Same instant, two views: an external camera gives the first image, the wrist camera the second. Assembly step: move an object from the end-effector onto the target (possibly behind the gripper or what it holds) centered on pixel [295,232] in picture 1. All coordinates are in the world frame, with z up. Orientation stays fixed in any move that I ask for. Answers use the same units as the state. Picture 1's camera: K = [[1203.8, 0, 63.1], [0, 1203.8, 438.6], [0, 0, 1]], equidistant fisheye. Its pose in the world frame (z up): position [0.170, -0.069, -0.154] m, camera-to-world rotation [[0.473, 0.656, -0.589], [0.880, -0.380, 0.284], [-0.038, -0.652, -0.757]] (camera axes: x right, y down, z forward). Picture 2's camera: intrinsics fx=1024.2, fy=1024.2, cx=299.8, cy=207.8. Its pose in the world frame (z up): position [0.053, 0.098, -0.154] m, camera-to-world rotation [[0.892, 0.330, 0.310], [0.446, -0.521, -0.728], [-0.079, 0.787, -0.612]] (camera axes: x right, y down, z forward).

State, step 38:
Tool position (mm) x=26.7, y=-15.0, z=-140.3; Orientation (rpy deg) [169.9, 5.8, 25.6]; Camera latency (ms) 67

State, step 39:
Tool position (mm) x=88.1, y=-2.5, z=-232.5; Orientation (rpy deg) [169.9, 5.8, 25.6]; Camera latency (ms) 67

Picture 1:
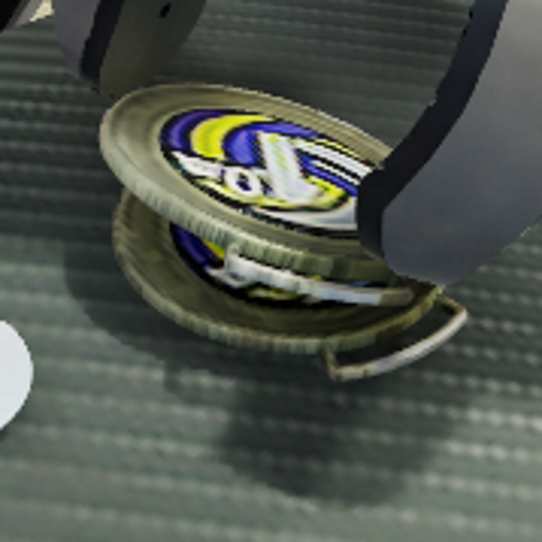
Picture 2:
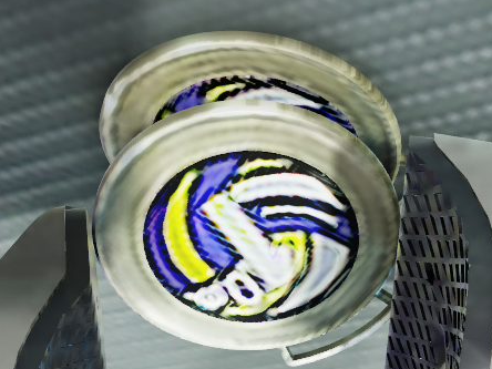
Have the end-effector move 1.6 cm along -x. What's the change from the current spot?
x=-16.0, y=0.0, z=0.0
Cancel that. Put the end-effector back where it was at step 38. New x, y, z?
x=26.7, y=-15.0, z=-140.3
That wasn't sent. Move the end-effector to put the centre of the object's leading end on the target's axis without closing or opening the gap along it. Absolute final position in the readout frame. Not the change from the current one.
x=85.8, y=2.3, z=-232.5
